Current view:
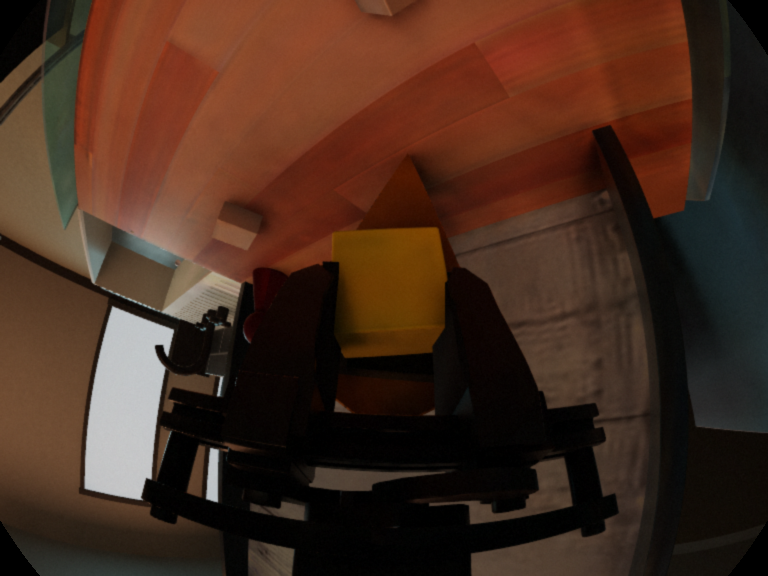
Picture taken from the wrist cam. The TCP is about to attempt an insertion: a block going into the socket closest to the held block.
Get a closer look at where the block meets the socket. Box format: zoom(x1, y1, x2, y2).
zoom(310, 220, 520, 430)
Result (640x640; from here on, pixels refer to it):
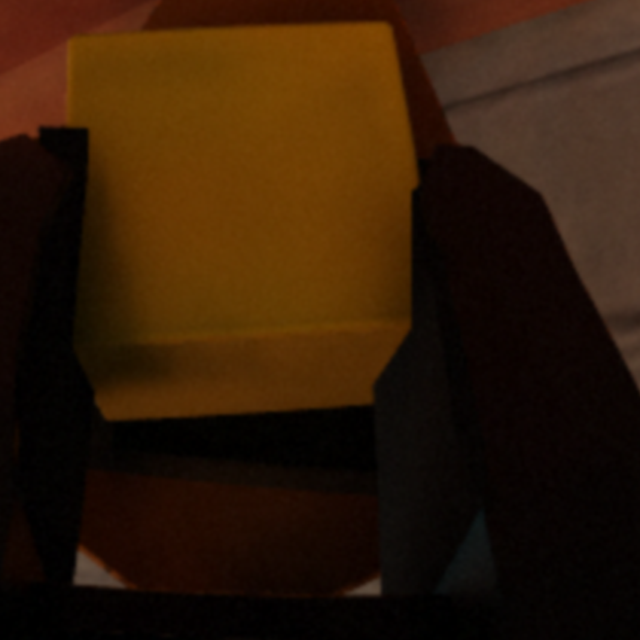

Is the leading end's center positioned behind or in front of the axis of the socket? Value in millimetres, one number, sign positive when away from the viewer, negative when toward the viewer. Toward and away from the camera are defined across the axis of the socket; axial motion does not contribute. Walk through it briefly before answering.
Leading end at (233, 285), socket at (250, 314)
Gap along the axis ≈ 3.6 mm
Pushed straight in, it lands at (235, 295)
Its miss has a component of 19.8 px away from the viewer
Scale that way ≈ 8.41 px/mm
Offset = 19.8 / 8.41 = 2.4 mm
Final answer: 2.4

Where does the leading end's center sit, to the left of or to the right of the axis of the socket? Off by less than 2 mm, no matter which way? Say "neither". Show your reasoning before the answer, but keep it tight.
Leading end at (233, 285), socket at (250, 314)
Gap along the axis ≈ 3.6 mm
Pushed straight in, it lands at (235, 295)
Its miss has a component of 13.6 px to the left
Scale that way ≈ 8.85 px/mm
Offset = 13.6 / 8.85 = 1.5 mm
Final answer: neither

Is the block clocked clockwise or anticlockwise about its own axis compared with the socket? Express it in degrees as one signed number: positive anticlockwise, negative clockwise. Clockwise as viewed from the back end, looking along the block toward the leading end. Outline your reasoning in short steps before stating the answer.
Across its leading end, its midline runs from (99, 292) to (365, 277)
Matched to the socket, that would run from (101, 271) to (366, 299)
So it's rolled about 10° anticlockwise
Final answer: 10

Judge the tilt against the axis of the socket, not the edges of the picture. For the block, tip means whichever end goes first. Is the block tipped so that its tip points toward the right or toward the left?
Its tip points toward the left.

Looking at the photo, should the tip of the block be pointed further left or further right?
It should be pointed further right.

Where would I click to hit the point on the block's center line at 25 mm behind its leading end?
(242, 188)

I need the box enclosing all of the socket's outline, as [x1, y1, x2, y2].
[81, 169, 406, 473]

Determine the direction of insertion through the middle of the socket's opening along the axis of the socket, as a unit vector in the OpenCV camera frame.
[0.05, 0.40, 0.91]

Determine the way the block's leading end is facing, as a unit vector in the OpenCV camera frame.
[-0.02, 0.41, 0.91]

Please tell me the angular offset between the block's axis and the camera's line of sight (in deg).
20 degrees
